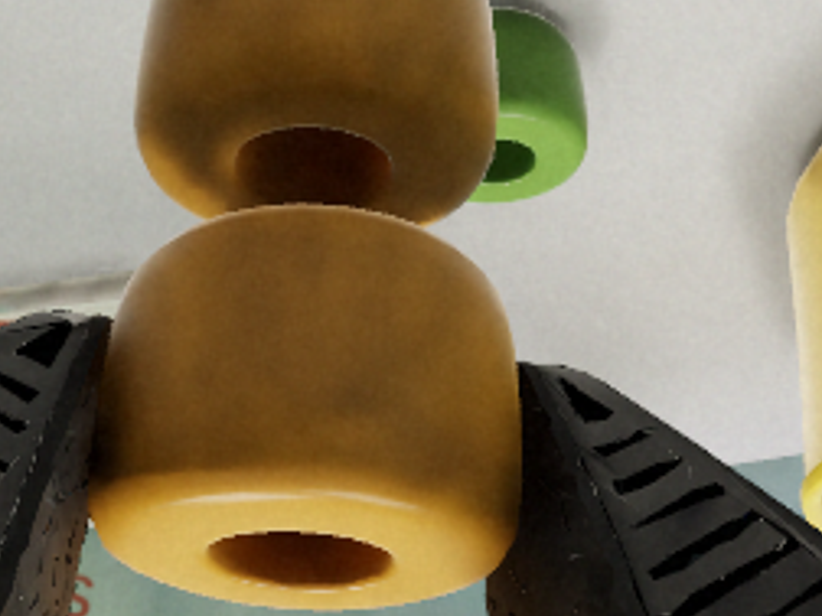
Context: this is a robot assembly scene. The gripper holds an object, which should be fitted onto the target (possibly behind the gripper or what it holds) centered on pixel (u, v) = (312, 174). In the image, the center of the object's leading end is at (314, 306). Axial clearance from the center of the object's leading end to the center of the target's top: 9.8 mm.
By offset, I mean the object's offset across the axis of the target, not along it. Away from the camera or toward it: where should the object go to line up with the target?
Toward it

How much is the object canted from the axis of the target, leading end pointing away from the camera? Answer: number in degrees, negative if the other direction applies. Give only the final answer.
8

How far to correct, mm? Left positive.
0.7 mm

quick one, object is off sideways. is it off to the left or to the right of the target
to the right

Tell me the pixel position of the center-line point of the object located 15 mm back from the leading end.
(303, 503)

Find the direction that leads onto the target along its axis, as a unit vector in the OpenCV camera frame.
[0.07, -0.86, 0.50]

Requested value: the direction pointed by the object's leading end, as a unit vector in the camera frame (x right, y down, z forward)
[0.08, -0.79, 0.61]

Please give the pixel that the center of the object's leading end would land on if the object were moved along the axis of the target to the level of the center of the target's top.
(320, 189)

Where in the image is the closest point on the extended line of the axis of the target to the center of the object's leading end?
(306, 293)
